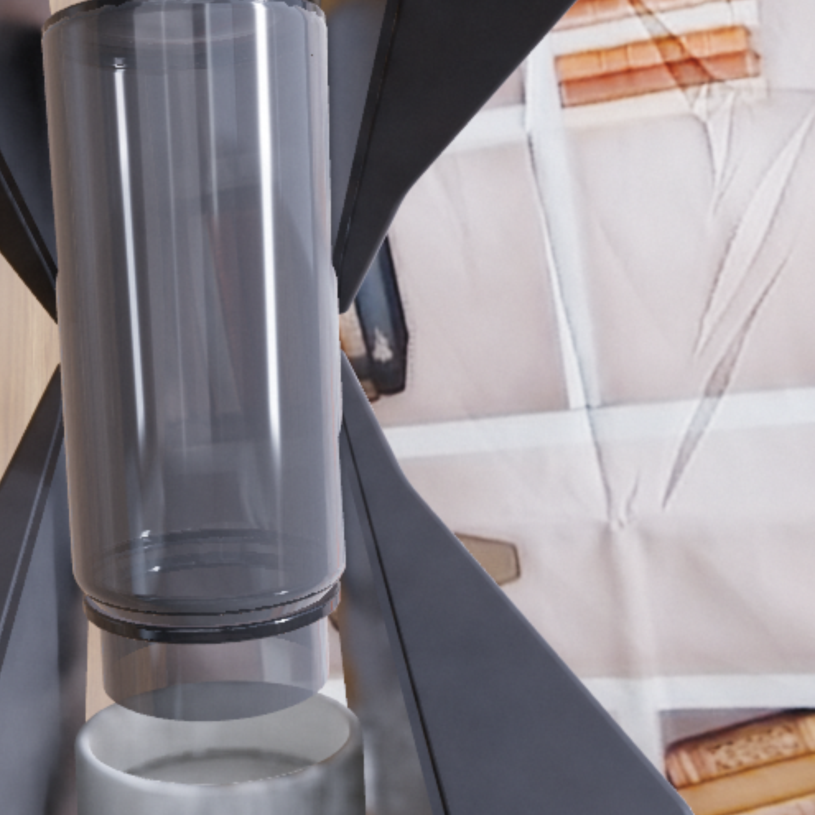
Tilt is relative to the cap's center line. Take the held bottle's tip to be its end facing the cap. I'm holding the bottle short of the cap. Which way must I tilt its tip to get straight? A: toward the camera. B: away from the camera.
A
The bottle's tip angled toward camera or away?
away
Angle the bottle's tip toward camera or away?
toward
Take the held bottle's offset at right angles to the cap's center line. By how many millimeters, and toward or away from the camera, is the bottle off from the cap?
9.7 mm away from the camera.
